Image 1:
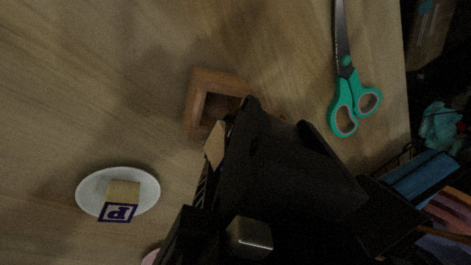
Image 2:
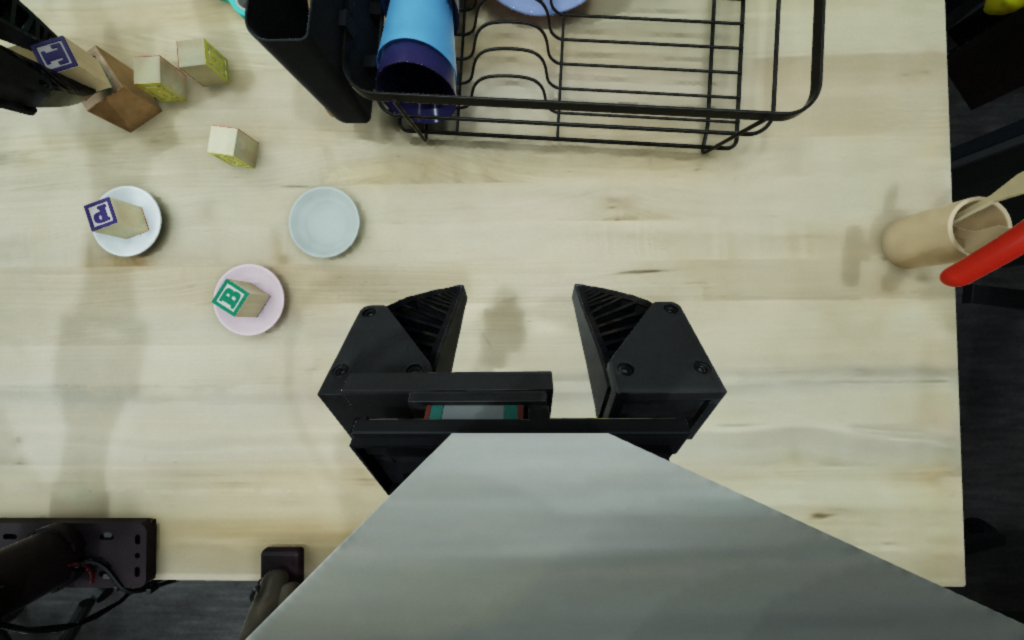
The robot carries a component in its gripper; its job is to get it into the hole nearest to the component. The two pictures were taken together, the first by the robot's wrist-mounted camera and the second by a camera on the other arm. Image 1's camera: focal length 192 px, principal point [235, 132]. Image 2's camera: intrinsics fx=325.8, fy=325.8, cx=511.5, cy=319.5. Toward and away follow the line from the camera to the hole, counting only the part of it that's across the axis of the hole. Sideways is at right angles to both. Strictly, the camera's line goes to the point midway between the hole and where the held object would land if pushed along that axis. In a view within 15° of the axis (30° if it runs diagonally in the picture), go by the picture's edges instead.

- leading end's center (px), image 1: [224, 135]
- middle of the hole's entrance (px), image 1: [220, 111]
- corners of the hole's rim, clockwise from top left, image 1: [207, 91], [242, 97], [232, 129], [198, 125]
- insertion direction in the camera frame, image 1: [-0.32, -0.53, 0.78]
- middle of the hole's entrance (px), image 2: [89, 75]
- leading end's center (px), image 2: [91, 78]
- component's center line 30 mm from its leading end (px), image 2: [53, 55]
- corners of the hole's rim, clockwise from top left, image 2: [70, 71], [94, 55], [109, 78], [85, 95]
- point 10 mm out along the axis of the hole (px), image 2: [76, 67]
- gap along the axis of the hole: 9.4 mm
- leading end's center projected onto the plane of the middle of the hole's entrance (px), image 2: [103, 85]
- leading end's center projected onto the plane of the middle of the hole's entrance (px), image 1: [221, 129]
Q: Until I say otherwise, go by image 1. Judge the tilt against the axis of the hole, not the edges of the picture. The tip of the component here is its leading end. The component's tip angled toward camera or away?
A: toward
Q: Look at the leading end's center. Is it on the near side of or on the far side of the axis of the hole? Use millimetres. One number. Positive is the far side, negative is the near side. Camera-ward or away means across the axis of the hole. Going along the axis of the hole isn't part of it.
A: 17.0
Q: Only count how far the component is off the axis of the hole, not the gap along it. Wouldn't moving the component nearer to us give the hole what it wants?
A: Yes
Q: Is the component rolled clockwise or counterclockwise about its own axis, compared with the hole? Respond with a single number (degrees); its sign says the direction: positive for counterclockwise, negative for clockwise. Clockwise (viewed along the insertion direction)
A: -10
